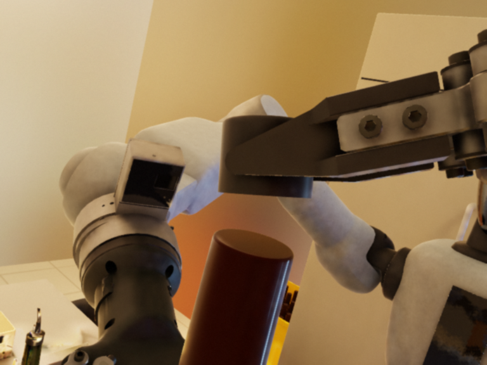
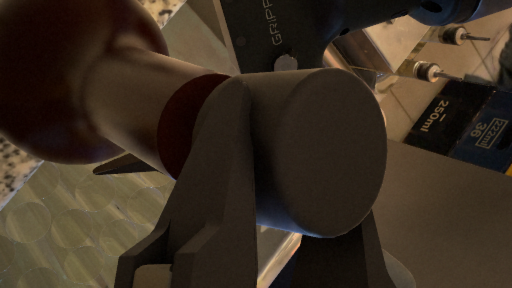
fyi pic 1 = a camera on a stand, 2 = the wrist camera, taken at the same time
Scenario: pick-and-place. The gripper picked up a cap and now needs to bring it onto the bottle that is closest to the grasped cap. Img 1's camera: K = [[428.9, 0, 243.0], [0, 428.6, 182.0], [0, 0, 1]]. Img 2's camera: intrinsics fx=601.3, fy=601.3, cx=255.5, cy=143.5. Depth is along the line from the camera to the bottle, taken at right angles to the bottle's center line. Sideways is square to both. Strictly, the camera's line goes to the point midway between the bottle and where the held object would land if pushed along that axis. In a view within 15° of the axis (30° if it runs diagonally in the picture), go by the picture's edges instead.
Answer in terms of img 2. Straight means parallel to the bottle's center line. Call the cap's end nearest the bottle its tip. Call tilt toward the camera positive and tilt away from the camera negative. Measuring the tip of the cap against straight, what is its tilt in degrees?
+6°

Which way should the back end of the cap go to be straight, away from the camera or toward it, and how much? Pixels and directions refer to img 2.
Toward the camera, 6 degrees.

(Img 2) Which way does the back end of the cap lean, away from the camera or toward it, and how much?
Away from the camera, 6 degrees.

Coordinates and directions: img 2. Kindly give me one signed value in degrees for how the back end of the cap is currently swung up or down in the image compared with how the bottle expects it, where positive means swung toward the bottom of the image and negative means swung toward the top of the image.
-13°

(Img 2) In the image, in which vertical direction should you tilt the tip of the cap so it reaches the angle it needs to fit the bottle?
Up

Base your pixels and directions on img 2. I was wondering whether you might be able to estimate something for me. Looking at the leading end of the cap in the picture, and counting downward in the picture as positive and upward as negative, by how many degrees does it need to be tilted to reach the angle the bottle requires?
-13°
